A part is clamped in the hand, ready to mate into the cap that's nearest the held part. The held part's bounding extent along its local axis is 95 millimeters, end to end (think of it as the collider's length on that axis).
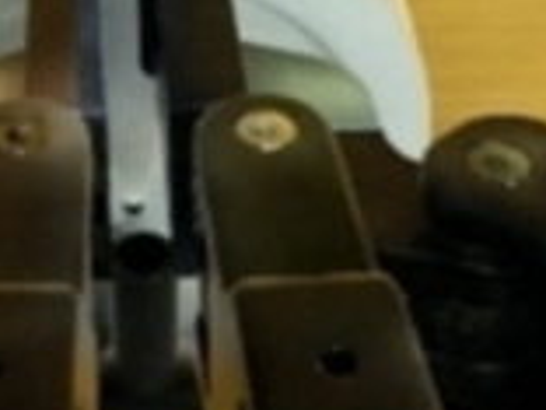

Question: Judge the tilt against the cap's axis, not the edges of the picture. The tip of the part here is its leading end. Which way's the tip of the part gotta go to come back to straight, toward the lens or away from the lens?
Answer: Toward
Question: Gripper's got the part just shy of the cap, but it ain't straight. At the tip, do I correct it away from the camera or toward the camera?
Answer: Toward
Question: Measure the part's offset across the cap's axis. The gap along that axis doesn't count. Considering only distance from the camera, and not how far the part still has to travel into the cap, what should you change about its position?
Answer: Move it farther from the camera
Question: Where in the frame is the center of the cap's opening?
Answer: (142, 254)
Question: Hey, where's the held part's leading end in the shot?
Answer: (133, 215)
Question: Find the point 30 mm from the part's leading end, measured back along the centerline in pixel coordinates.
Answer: (128, 42)
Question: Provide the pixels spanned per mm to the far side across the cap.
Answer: 5.1
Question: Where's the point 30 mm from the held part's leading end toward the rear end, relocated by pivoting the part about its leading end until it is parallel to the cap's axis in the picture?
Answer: (124, 18)
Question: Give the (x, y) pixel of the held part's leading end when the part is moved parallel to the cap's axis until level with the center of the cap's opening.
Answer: (137, 296)
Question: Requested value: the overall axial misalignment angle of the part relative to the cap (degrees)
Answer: 9 degrees
